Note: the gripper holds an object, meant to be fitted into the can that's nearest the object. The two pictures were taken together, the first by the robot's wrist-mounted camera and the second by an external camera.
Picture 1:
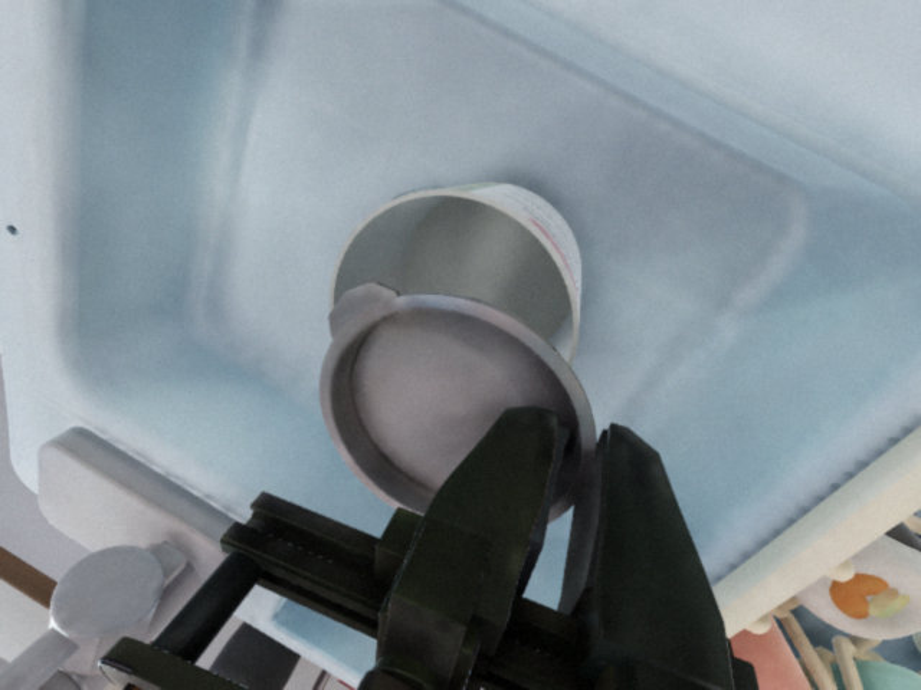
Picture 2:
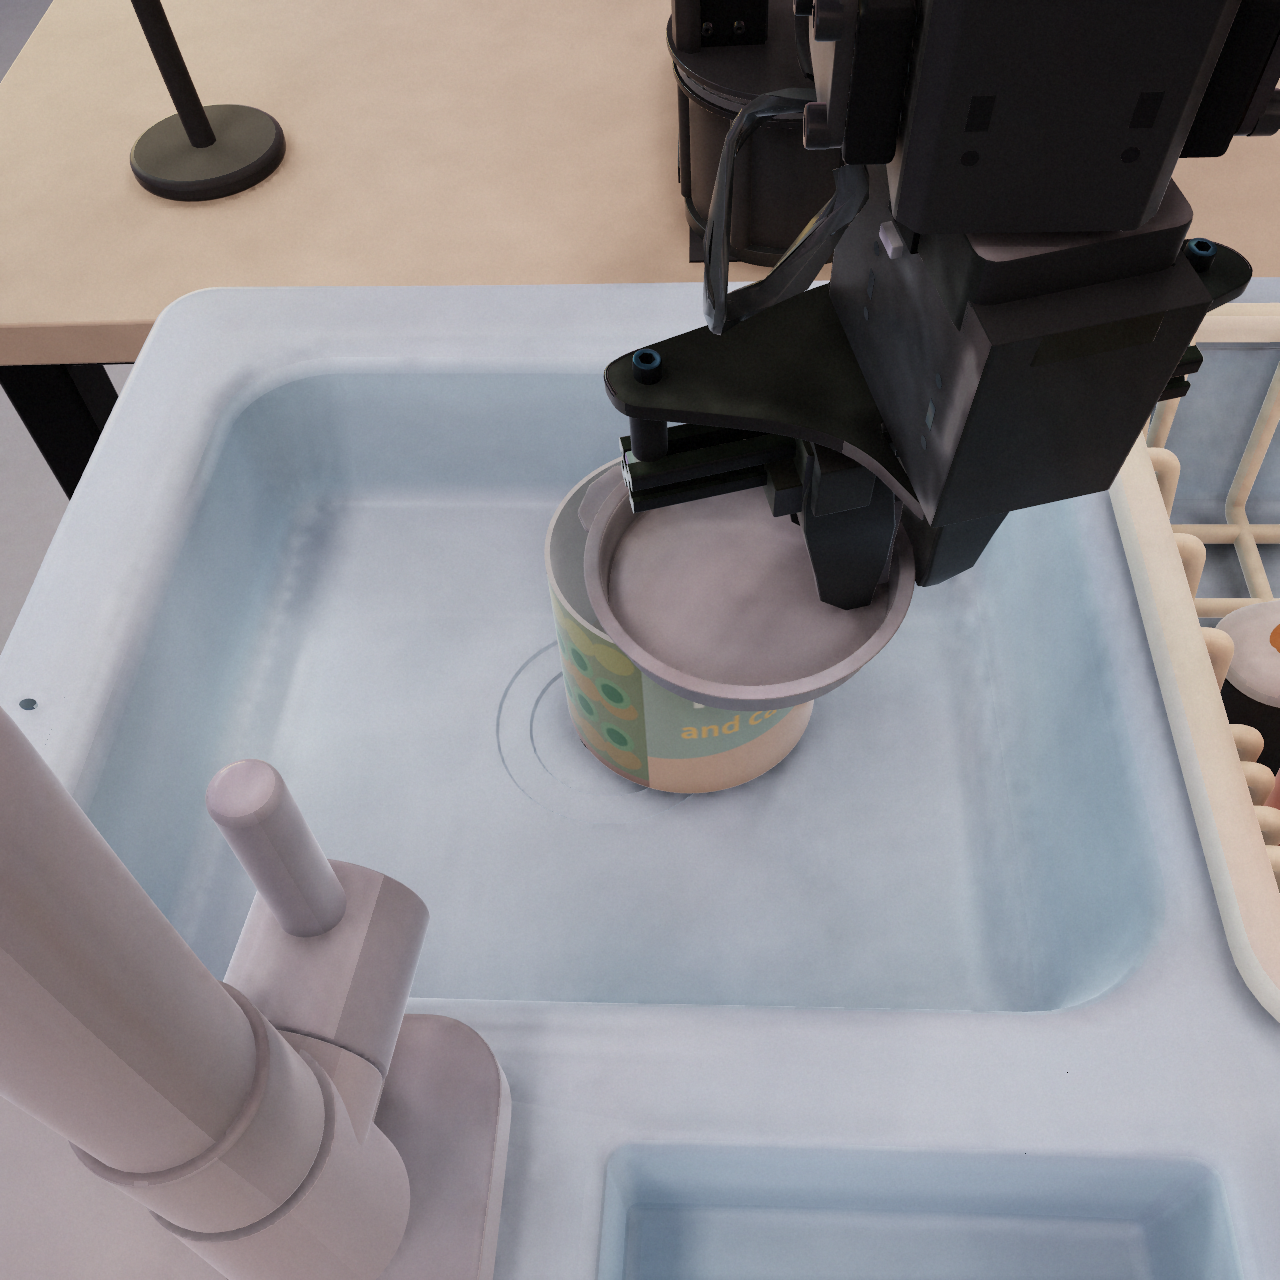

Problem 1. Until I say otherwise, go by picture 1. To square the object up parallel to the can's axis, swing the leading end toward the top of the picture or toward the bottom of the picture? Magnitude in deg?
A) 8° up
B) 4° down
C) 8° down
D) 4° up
B
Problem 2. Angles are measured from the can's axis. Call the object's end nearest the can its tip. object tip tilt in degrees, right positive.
2
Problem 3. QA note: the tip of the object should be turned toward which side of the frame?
Left
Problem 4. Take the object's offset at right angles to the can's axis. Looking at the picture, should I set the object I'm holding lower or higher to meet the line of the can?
higher
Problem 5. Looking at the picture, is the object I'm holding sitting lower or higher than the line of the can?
lower
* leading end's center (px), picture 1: (459, 406)
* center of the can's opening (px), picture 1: (445, 326)
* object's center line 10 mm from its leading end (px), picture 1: (447, 430)
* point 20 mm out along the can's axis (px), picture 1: (416, 359)
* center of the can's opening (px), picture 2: (687, 543)
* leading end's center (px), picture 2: (746, 588)
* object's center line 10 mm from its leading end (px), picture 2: (748, 559)
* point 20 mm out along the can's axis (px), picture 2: (686, 478)
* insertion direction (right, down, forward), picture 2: [0.04, 0.61, 0.79]
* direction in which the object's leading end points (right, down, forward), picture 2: [0.04, 0.55, 0.83]
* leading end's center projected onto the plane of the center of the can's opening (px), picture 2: (746, 599)
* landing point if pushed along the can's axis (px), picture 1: (463, 399)
